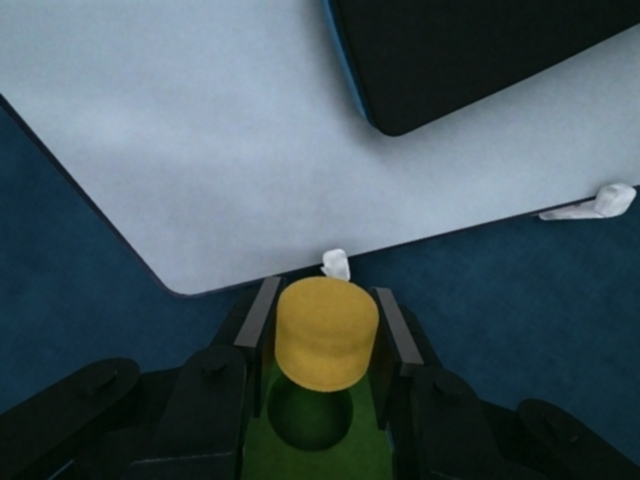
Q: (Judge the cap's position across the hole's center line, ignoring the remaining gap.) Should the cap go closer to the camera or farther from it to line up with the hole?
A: Farther
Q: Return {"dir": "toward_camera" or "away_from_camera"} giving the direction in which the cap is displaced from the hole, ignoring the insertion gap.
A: {"dir": "toward_camera"}
